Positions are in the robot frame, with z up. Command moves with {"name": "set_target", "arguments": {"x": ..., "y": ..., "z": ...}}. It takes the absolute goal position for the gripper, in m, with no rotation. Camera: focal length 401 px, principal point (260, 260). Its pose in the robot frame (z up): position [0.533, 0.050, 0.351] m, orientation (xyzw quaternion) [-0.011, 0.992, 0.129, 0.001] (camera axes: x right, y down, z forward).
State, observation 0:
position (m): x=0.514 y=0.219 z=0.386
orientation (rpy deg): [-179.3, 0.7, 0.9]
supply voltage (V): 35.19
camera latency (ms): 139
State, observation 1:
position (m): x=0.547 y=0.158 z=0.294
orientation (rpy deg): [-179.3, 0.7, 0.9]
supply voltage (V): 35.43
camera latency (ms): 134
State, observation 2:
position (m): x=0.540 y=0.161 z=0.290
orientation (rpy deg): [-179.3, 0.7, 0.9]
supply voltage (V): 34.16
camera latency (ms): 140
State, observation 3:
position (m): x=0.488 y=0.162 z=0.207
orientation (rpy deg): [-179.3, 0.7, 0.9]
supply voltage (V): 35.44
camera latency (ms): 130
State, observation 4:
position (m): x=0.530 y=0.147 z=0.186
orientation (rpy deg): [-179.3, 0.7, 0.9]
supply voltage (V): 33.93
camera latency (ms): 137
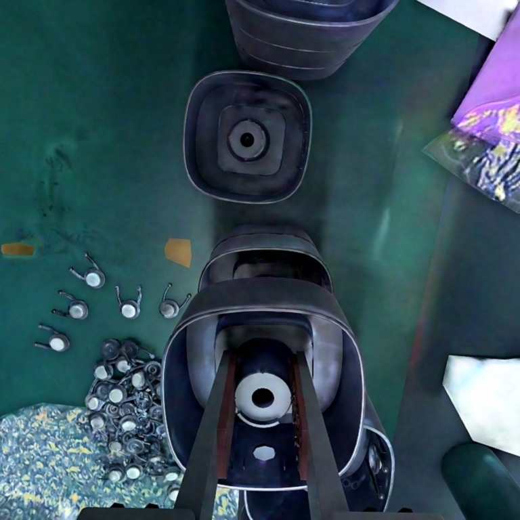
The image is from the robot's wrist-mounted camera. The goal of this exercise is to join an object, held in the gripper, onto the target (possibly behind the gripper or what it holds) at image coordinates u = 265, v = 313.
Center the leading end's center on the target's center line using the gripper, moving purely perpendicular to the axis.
{"name": "set_target", "arguments": {"x": 0.529, "y": 0.143, "z": 0.186}}
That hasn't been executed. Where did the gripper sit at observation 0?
x=0.514 y=0.219 z=0.386
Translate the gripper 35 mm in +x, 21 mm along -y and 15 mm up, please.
{"name": "set_target", "arguments": {"x": 0.565, "y": 0.126, "z": 0.201}}
